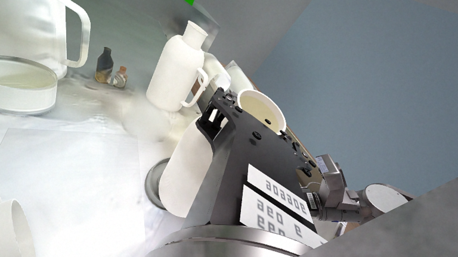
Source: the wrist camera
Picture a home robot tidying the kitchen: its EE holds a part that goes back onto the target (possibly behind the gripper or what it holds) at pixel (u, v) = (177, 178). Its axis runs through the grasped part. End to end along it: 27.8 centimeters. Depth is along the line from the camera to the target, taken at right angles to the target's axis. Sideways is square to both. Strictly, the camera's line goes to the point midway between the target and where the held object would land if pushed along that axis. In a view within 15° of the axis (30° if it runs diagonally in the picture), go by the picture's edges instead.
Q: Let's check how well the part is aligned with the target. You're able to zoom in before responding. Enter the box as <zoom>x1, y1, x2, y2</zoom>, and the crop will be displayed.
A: <zoom>100, 47, 310, 257</zoom>
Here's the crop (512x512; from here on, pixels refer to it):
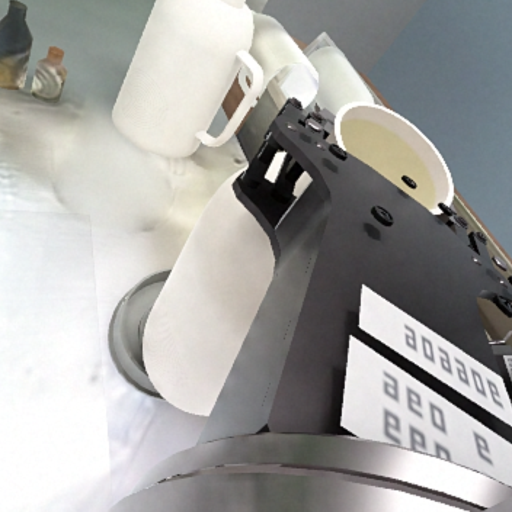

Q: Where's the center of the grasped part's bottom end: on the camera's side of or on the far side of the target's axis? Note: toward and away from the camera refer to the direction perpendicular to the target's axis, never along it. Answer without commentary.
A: Camera's side

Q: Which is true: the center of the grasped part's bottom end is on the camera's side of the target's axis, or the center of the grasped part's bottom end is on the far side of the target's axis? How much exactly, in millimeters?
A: 3 mm to the camera's side

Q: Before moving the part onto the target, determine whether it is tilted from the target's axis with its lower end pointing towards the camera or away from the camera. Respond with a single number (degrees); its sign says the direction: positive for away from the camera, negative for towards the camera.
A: +13

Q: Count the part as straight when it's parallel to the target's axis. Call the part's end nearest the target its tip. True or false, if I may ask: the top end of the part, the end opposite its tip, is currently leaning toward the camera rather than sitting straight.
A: True

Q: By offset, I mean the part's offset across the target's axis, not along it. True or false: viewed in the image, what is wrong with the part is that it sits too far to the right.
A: True

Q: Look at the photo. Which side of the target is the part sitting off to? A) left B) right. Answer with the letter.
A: B

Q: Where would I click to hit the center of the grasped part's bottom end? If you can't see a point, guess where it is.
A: (217, 337)

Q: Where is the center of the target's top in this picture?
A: (188, 321)

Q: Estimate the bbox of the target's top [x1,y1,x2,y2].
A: [119, 266, 244, 387]

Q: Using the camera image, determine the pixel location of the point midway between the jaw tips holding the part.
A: (376, 166)

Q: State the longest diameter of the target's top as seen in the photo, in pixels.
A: 127

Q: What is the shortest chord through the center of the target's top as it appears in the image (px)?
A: 118

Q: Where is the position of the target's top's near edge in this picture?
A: (139, 370)

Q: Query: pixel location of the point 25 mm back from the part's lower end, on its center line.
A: (224, 329)

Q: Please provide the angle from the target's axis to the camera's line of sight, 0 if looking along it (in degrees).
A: 33

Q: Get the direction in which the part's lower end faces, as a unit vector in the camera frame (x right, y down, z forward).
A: [-0.46, 0.55, 0.69]

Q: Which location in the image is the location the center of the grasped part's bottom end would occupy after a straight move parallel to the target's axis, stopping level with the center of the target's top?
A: (210, 344)

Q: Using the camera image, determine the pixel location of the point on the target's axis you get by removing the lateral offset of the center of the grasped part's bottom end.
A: (194, 313)
